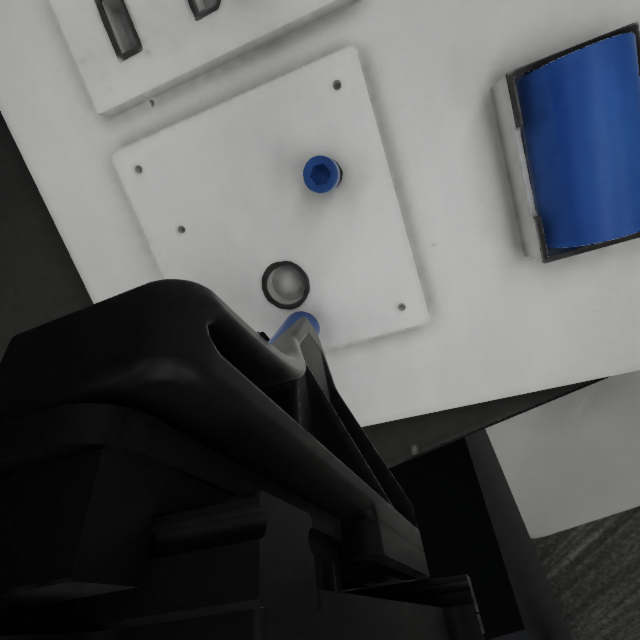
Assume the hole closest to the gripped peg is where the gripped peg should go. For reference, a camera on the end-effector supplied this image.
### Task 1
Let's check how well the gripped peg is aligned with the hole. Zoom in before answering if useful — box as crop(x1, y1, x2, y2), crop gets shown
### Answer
crop(210, 210, 380, 380)
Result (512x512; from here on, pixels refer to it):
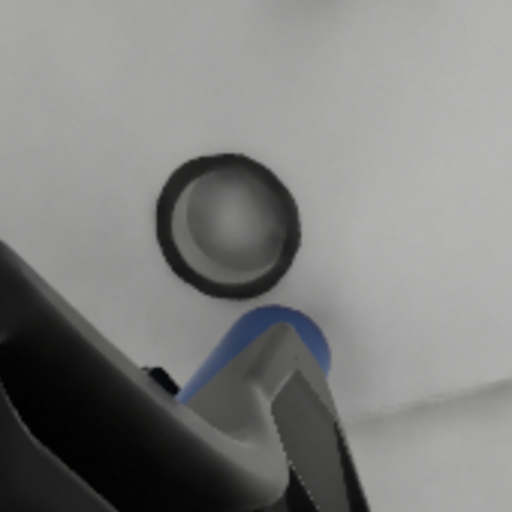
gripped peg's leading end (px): [277, 357]
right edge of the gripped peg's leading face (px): [331, 359]
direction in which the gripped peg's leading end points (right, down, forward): [0.15, -0.28, 0.95]
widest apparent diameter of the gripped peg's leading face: 109 px
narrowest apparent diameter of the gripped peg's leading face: 102 px
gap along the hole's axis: 5.3 mm
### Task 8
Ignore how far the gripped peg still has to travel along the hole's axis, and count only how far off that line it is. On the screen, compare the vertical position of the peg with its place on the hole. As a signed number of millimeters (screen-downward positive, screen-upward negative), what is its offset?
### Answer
+17.8 mm
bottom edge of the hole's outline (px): [229, 284]
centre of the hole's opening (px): [228, 228]
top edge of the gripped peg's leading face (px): [276, 304]
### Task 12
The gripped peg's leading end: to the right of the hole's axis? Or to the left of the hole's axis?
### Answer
right
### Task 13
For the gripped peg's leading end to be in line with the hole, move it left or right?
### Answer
left
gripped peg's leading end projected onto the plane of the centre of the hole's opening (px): [284, 346]
